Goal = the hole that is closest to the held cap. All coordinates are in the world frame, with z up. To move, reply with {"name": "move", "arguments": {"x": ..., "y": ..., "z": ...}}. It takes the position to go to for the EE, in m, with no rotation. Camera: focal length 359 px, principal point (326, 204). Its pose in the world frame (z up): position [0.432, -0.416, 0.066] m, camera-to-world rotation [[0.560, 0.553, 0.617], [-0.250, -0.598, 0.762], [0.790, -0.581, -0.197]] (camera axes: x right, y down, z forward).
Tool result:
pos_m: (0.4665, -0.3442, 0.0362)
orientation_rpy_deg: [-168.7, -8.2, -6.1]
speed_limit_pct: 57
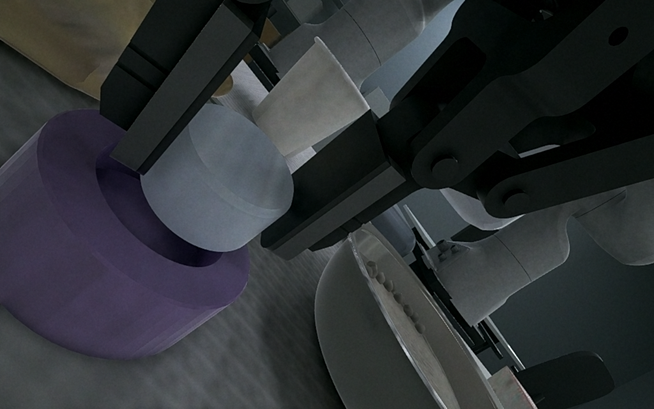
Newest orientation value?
[-168.7, -8.2, -6.1]
